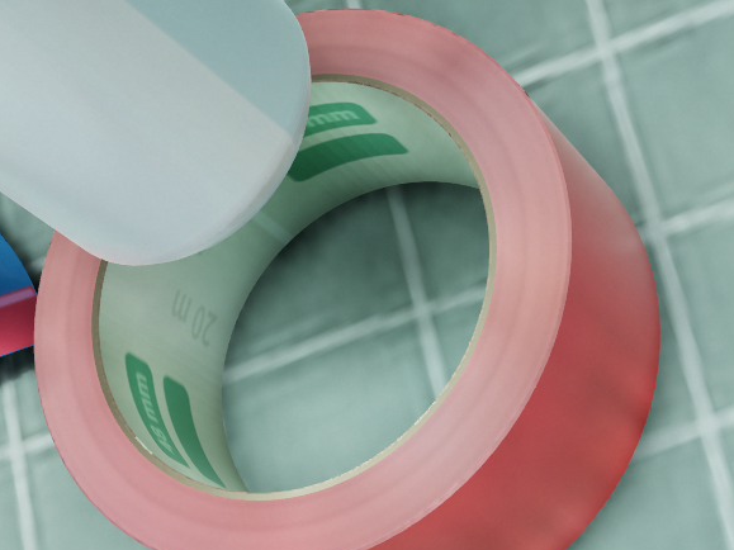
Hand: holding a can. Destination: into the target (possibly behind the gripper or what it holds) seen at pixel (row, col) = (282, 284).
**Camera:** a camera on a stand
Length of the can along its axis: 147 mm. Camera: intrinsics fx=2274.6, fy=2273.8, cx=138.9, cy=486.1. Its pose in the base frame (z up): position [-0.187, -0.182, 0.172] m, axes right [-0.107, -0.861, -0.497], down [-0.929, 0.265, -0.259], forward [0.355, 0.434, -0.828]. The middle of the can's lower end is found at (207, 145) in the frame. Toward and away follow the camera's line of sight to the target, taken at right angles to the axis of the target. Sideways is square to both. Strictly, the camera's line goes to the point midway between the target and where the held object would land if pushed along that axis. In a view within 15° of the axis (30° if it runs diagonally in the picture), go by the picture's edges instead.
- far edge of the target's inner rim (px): (149, 175)
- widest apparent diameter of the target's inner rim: 436 px
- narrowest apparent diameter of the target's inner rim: 361 px
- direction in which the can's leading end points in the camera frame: [0.64, 0.38, 0.67]
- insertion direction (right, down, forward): [0.50, 0.26, 0.83]
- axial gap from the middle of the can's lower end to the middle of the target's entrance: 20 mm
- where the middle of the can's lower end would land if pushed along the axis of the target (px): (262, 189)
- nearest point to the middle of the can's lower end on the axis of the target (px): (230, 242)
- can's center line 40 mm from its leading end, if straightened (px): (82, 43)
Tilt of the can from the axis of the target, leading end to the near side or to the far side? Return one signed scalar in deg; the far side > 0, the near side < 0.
-14
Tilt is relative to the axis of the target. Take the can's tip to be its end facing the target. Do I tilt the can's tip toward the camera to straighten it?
No.
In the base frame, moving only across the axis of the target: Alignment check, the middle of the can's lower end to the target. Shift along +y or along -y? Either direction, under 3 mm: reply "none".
none
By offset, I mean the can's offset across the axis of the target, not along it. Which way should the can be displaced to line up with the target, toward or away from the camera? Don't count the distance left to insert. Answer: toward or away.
toward
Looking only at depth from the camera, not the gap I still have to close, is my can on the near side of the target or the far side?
It's on the far side.
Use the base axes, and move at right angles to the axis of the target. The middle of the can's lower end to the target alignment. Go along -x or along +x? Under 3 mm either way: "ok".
-x
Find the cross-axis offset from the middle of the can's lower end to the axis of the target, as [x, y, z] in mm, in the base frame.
[-18.6, -1.7, 0.0]
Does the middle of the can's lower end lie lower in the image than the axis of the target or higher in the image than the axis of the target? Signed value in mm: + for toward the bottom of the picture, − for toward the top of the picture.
-10
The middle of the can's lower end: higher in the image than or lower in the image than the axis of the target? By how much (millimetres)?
higher, 10 mm
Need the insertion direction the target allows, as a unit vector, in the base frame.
[0.00, 0.00, -1.00]
